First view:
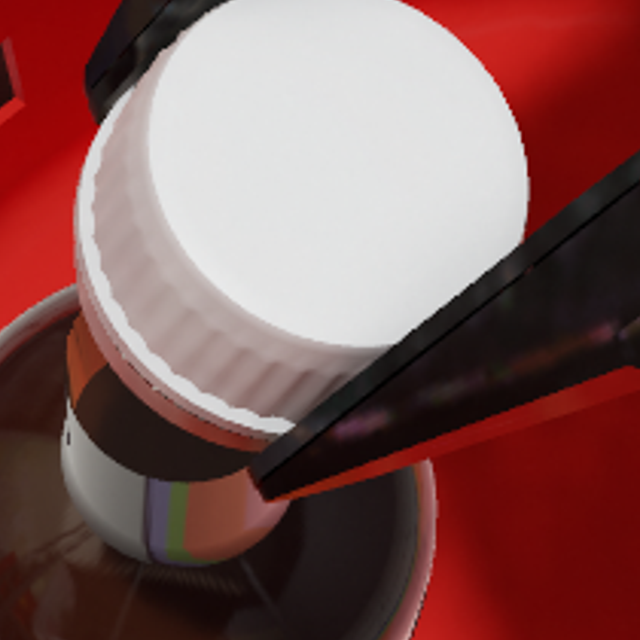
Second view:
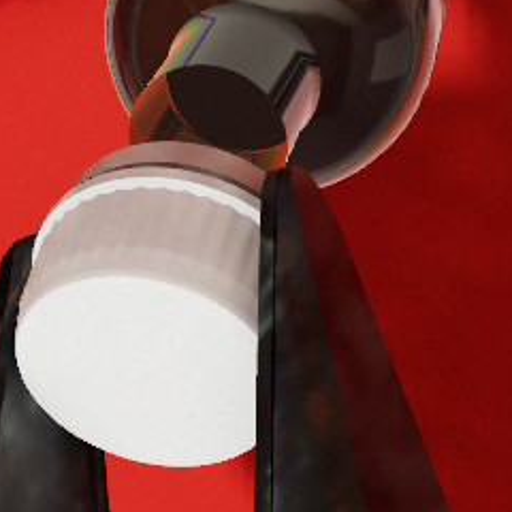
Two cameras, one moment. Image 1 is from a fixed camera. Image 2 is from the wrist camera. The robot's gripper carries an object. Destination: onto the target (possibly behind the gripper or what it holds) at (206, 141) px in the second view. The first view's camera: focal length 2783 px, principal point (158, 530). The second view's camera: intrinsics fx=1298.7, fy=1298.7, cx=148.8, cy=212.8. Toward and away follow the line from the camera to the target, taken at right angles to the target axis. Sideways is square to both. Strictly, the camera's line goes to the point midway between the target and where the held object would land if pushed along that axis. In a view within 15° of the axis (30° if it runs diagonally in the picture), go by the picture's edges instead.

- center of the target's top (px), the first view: (184, 367)
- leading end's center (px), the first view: (258, 275)
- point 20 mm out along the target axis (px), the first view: (191, 234)
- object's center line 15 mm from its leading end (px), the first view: (340, 161)
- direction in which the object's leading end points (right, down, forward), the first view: [-0.24, 0.30, 0.92]
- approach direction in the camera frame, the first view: [-0.01, 0.29, 0.96]
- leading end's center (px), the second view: (188, 242)
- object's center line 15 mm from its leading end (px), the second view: (147, 376)
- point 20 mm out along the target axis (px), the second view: (149, 246)
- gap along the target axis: 12 mm
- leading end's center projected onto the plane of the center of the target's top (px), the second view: (218, 182)
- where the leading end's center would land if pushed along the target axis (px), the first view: (250, 350)
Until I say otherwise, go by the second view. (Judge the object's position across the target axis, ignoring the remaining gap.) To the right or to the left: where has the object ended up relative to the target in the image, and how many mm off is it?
To the right, 3 mm
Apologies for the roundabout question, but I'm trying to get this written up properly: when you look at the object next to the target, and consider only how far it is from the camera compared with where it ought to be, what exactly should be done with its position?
Move it closer to the camera
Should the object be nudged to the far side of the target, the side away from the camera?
No
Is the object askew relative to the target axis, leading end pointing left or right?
left
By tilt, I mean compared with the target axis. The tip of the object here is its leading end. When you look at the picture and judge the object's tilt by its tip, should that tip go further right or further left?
The tip should go further right.
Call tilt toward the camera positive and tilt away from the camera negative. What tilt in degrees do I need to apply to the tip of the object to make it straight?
-12°
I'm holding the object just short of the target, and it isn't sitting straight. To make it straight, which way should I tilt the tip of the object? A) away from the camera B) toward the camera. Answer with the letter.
A
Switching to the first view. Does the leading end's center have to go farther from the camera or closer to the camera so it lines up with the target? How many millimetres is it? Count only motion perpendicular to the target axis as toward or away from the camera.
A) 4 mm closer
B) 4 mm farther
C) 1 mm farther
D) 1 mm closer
D
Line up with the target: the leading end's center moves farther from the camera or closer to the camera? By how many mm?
closer, 1 mm
